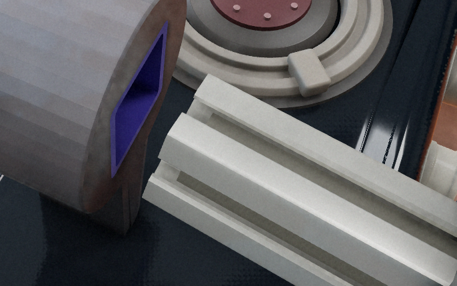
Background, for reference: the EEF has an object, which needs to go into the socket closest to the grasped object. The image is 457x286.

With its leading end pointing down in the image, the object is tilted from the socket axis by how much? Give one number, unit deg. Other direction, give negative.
-6
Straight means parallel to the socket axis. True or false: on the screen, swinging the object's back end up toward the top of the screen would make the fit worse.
False
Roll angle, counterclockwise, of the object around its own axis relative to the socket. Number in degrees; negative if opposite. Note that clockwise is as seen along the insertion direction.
-14
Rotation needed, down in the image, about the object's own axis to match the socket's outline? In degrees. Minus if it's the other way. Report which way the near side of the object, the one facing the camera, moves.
14
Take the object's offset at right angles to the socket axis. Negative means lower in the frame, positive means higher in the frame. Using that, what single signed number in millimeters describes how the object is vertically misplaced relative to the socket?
-3.7 mm
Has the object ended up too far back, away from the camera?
No
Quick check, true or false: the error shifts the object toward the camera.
True
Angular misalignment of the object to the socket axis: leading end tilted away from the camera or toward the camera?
toward
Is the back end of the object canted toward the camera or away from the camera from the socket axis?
away
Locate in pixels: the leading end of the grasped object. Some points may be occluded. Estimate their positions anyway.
[175, 135]
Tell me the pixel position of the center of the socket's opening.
[139, 101]
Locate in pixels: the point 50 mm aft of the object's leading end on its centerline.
[406, 262]
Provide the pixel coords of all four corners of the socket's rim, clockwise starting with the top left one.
[163, 30], [158, 92], [115, 168], [115, 113]
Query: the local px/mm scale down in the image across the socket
4.7
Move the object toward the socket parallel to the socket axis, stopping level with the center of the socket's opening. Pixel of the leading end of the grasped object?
[130, 117]
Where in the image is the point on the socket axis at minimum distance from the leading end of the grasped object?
[183, 119]
